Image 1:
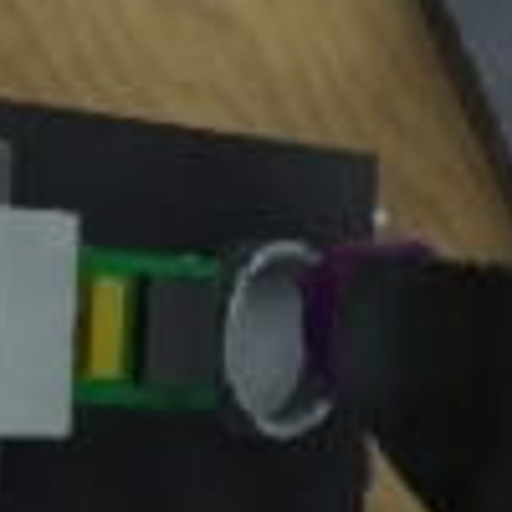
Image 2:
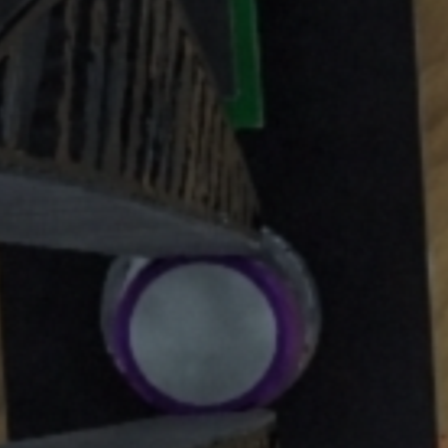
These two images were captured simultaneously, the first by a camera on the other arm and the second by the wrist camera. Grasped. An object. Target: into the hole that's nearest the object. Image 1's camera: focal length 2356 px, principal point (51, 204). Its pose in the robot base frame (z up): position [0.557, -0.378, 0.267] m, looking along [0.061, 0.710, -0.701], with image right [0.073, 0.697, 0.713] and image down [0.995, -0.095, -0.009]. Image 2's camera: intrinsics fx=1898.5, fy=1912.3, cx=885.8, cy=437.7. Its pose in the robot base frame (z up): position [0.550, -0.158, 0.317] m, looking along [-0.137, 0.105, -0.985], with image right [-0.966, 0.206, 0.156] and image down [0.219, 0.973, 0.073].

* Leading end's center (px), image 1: (347, 319)
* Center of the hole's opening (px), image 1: (288, 339)
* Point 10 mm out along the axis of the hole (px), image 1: (357, 342)
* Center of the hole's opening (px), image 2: (207, 314)
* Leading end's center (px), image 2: (220, 334)
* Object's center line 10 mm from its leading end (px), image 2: (203, 334)
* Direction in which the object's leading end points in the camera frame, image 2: [-0.16, -0.05, 0.99]
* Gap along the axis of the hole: 6.8 mm
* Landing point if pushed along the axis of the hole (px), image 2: (232, 333)
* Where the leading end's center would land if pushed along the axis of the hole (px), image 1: (301, 318)
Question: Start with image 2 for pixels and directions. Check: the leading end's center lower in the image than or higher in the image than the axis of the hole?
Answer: Lower
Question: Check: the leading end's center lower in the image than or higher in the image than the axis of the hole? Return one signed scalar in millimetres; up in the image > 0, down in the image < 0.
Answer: -2.1
